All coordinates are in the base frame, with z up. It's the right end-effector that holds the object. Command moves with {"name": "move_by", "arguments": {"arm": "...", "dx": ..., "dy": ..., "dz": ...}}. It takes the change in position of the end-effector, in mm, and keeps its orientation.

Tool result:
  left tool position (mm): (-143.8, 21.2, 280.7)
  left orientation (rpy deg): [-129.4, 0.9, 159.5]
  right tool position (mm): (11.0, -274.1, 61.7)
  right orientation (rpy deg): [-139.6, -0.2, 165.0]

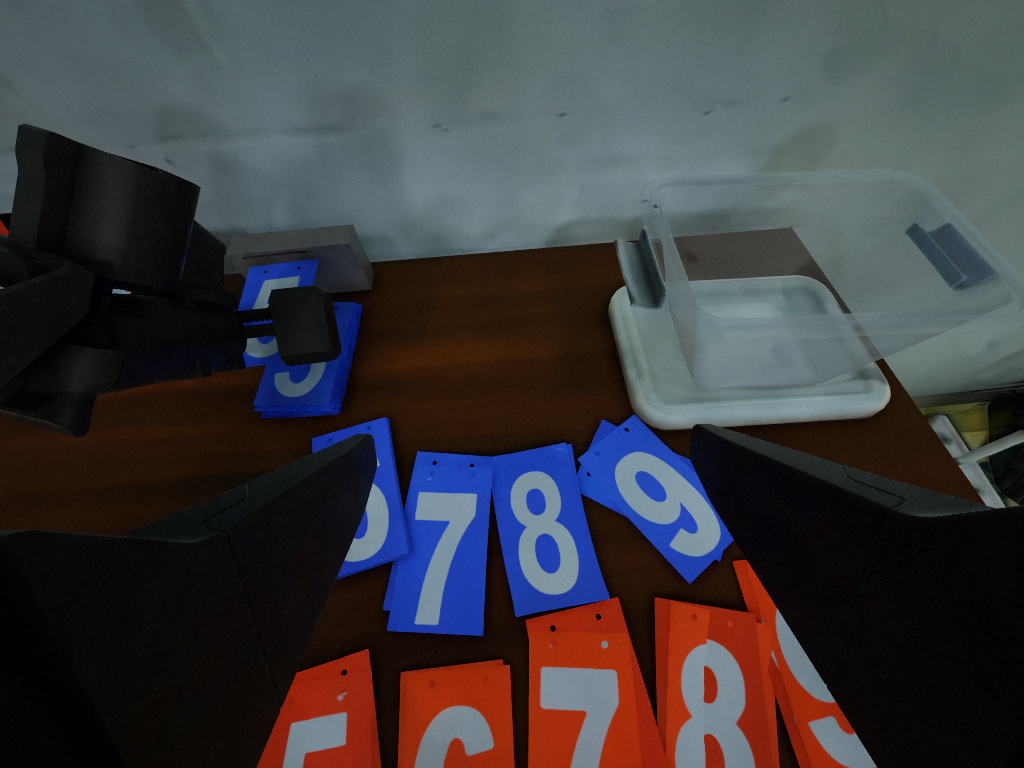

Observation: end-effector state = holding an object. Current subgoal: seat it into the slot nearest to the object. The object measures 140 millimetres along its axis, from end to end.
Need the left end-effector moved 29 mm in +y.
{"name": "move_by", "arguments": {"arm": "left", "dx": 0.0, "dy": 29.0, "dz": 0.0}}
